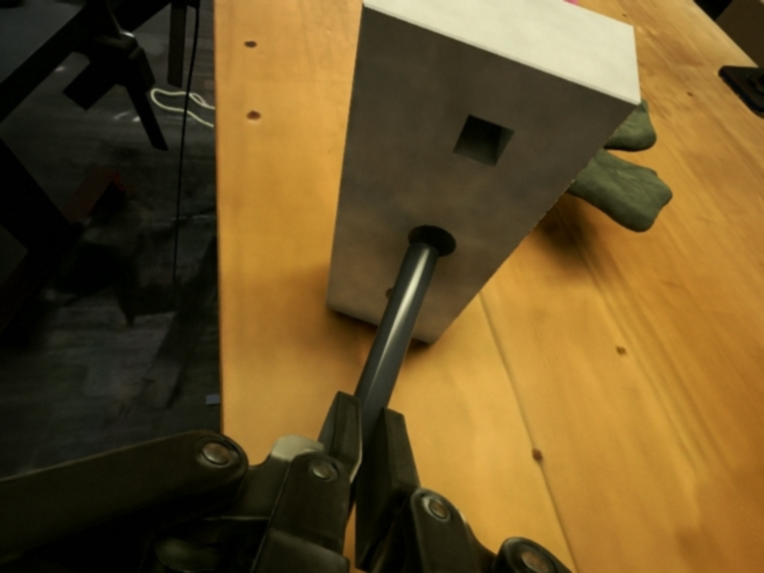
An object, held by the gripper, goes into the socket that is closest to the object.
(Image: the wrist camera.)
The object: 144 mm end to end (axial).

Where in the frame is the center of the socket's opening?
[431, 241]
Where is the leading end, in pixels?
[424, 247]
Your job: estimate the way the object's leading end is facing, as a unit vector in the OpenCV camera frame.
[0.33, -0.90, 0.28]
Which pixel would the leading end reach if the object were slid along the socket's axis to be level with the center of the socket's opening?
[426, 241]
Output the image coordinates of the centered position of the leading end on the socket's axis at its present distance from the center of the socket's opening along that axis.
[429, 248]
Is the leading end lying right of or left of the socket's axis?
left
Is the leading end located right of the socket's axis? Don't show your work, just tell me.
no
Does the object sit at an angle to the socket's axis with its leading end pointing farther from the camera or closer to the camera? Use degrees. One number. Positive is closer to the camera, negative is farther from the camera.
14
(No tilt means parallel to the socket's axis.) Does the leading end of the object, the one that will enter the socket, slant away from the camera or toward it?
toward
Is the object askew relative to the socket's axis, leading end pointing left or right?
right
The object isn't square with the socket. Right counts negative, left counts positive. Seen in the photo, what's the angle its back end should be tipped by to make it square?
-3°
